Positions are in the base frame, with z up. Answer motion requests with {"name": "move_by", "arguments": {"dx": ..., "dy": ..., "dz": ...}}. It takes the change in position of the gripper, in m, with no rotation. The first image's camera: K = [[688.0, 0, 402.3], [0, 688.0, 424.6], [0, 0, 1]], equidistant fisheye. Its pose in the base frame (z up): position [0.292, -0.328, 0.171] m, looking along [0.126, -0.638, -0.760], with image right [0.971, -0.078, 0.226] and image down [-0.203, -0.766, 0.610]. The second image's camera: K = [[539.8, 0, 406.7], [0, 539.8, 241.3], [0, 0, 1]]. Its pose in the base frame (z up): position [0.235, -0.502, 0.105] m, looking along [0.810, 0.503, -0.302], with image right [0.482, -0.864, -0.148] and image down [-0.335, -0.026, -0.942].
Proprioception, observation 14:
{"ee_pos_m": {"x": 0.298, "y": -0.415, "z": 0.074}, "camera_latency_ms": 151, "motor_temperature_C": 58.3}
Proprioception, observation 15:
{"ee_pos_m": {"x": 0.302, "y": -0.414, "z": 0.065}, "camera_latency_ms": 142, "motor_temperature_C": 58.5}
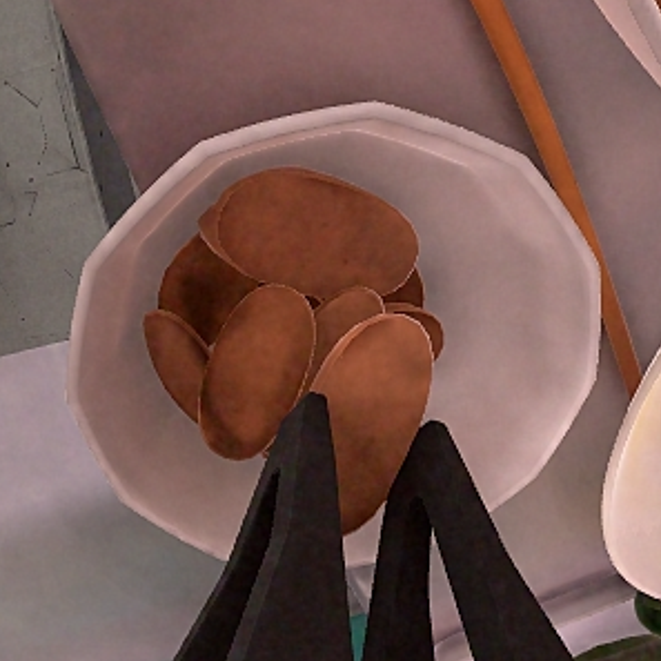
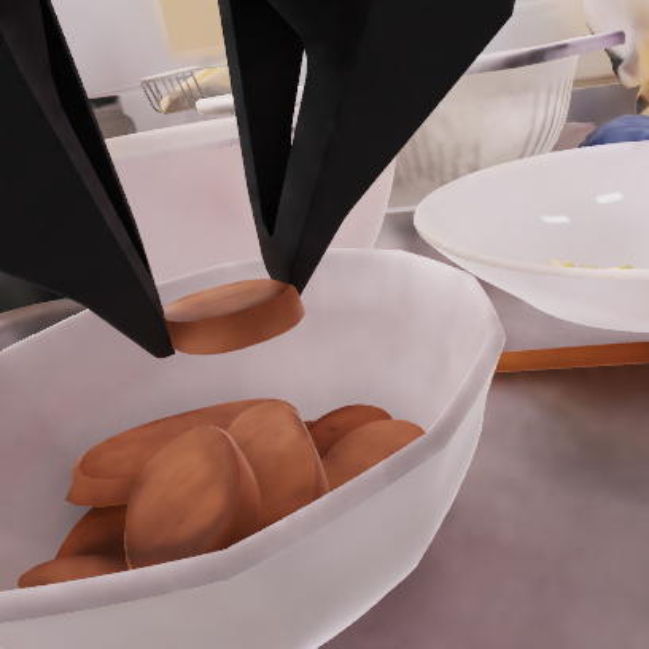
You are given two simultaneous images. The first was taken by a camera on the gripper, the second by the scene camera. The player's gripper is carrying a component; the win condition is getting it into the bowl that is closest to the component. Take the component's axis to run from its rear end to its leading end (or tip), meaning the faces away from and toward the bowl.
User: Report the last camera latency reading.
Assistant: 142 ms

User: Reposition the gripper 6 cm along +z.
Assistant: {"name": "move_by", "arguments": {"dx": 0.000, "dy": 0.000, "dz": 0.060}}

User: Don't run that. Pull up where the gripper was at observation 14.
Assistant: {"x": 0.298, "y": -0.415, "z": 0.074}

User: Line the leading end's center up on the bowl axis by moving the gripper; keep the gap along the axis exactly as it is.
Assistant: {"name": "move_by", "arguments": {"dx": 0.001, "dy": 0.007, "dz": 0.000}}
